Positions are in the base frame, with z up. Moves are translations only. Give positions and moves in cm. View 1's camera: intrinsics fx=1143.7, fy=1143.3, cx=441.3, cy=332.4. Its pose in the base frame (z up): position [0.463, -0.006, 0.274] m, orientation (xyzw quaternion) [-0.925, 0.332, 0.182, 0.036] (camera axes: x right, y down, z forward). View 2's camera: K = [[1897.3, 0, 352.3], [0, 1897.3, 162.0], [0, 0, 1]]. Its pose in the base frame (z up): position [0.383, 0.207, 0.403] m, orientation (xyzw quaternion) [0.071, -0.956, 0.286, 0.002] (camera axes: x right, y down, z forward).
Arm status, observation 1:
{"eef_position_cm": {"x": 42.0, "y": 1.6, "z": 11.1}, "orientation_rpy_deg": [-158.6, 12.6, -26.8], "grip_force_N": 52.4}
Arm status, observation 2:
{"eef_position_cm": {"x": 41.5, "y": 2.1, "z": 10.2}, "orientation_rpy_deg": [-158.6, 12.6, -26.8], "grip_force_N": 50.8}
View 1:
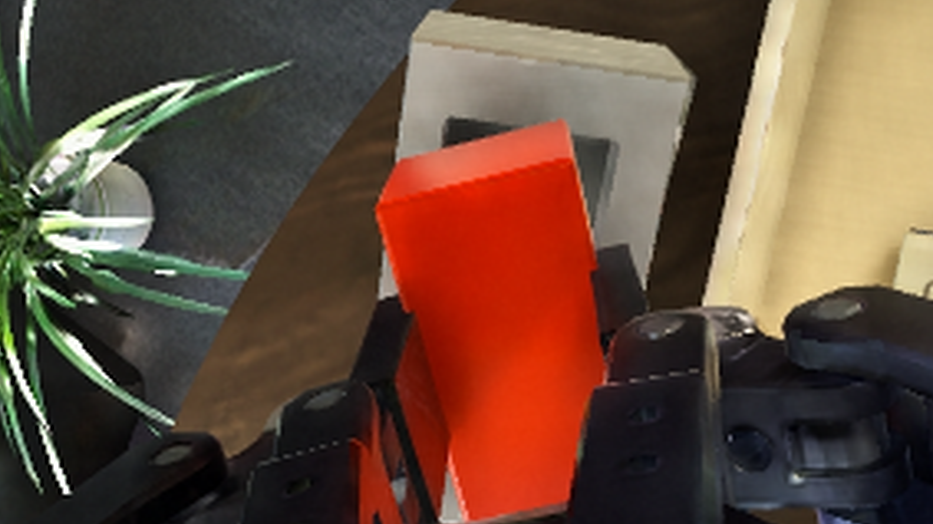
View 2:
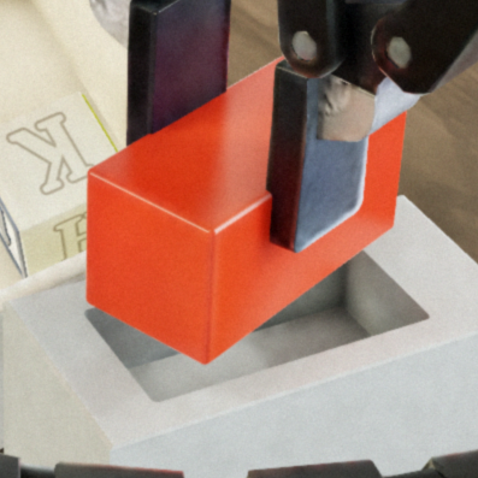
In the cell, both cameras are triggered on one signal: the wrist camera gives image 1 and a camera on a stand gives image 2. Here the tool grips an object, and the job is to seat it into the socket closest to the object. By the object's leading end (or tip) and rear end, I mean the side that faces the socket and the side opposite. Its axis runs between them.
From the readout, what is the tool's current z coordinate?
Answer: 10.2 cm
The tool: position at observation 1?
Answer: {"x": 42.0, "y": 1.6, "z": 11.1}
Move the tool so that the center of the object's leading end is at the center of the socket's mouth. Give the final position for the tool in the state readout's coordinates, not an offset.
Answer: {"x": 41.2, "y": 2.6, "z": 9.3}
